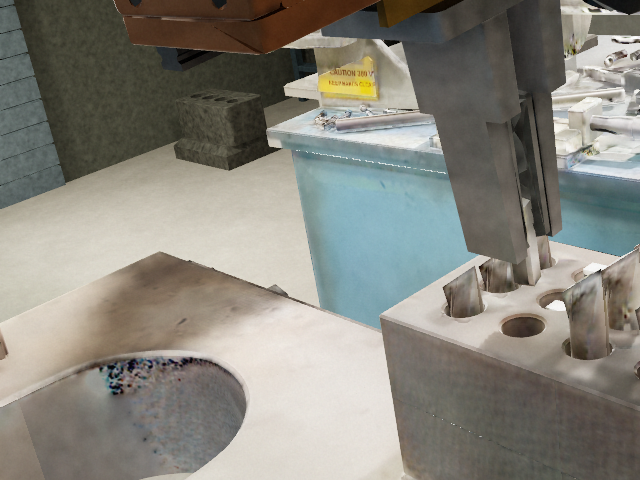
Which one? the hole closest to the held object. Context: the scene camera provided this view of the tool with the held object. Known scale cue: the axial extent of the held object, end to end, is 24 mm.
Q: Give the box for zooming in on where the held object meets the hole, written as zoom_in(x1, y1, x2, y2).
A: zoom_in(470, 240, 580, 350)
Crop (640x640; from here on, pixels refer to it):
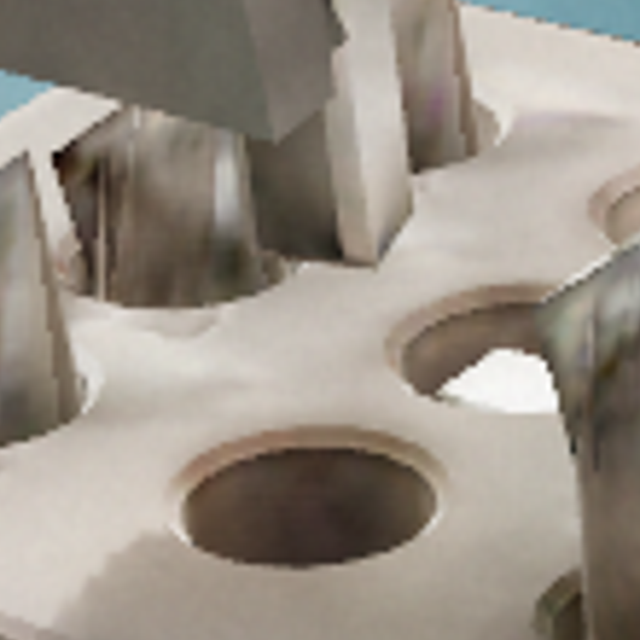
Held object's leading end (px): (328,239)
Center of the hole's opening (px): (306,496)
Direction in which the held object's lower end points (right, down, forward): [0.21, 0.86, 0.46]
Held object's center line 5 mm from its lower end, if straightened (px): (319,140)
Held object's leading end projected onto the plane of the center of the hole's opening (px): (348,472)
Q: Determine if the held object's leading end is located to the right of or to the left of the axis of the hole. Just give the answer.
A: Right
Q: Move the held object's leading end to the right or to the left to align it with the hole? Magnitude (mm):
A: Left, 2 mm
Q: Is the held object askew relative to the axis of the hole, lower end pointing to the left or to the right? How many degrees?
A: Right, 2°
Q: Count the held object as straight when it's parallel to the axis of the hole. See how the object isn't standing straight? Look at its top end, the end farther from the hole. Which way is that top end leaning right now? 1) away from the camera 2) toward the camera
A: 2
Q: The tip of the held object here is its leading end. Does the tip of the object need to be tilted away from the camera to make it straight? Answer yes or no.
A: no
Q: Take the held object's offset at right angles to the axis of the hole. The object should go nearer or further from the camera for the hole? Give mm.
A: Nearer, 2 mm.
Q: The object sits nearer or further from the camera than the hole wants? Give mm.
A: Further, 2 mm.
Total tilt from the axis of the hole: 6°
